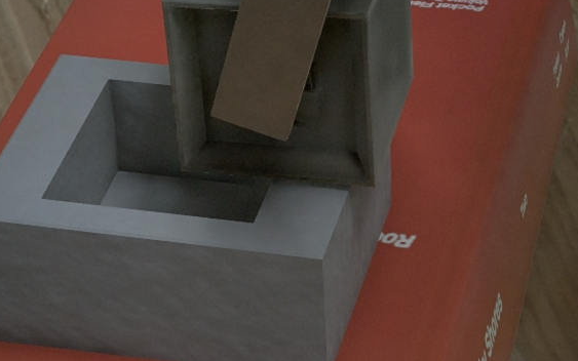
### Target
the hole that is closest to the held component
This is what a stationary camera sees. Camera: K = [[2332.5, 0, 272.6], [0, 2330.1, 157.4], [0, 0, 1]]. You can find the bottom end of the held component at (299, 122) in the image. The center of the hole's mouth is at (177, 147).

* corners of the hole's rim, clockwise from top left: (108, 79), (307, 99), (253, 223), (40, 198)
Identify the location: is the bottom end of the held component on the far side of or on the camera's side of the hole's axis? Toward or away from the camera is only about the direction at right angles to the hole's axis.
far side
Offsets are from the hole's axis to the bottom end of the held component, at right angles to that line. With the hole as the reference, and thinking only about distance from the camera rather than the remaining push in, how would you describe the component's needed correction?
Closer to the camera
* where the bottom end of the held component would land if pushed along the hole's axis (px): (300, 127)
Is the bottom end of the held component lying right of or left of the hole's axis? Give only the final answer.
right
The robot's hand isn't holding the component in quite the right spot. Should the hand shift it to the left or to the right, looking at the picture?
It should shift it to the left.
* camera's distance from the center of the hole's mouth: 64.2 cm
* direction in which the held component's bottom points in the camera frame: [0.07, 0.82, 0.58]
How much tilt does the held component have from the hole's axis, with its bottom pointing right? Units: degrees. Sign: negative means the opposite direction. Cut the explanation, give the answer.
1
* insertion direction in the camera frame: [0.05, 0.82, 0.57]
